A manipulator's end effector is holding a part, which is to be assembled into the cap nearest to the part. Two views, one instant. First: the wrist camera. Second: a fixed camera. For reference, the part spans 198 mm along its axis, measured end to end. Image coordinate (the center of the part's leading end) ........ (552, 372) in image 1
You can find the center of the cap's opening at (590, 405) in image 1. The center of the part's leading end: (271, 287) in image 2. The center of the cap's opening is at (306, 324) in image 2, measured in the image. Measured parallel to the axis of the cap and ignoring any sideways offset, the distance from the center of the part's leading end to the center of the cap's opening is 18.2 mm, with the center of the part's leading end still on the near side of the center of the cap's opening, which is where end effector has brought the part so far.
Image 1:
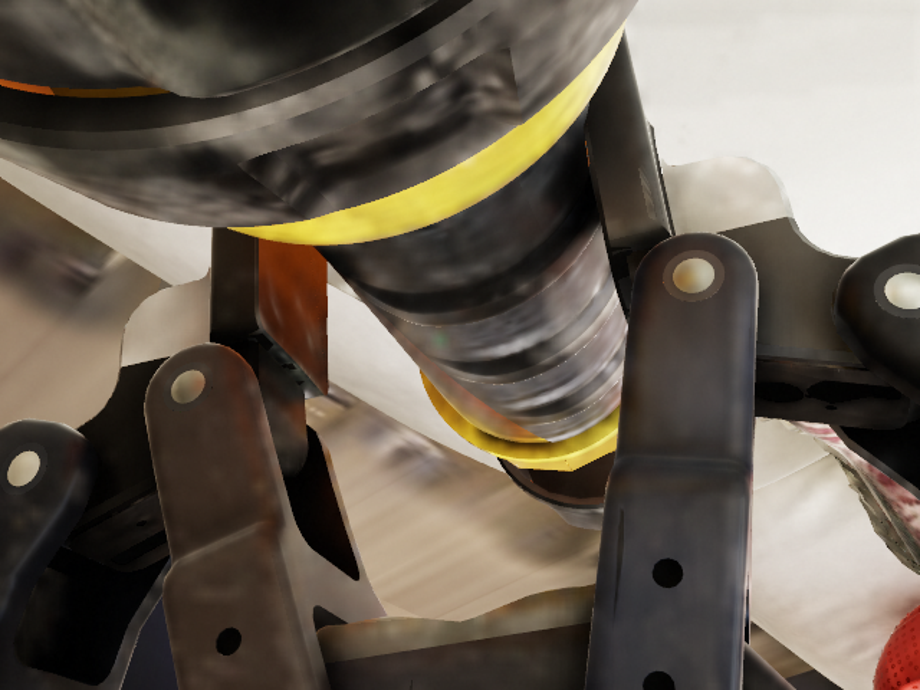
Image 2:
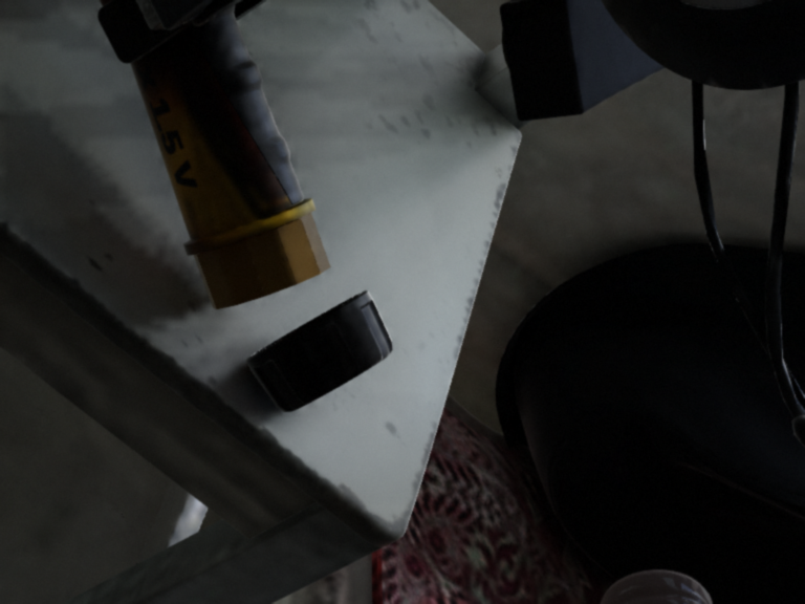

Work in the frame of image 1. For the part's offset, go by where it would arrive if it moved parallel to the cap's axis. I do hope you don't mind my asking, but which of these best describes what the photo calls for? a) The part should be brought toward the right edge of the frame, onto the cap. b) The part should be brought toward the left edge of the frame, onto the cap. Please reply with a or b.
a

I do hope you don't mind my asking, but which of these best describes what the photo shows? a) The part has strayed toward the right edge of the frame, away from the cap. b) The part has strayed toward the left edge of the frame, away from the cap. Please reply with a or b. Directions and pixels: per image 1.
b

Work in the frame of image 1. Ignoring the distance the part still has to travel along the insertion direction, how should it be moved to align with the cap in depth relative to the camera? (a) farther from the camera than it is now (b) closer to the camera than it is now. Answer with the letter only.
b

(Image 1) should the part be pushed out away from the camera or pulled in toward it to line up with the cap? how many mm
pulled in toward the camera, 2.2 mm

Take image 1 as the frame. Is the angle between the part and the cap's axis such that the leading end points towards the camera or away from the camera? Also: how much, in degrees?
Away, 11°

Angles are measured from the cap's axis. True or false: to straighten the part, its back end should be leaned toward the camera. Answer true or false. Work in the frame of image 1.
false
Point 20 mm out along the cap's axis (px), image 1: (575, 368)
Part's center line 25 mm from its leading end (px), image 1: (535, 339)
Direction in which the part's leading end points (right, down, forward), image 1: [0.23, 0.30, 0.93]
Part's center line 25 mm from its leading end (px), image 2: (248, 223)
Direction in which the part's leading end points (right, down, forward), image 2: [0.33, 0.93, 0.12]
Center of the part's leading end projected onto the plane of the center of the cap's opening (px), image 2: (296, 330)
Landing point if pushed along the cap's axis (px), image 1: (567, 406)
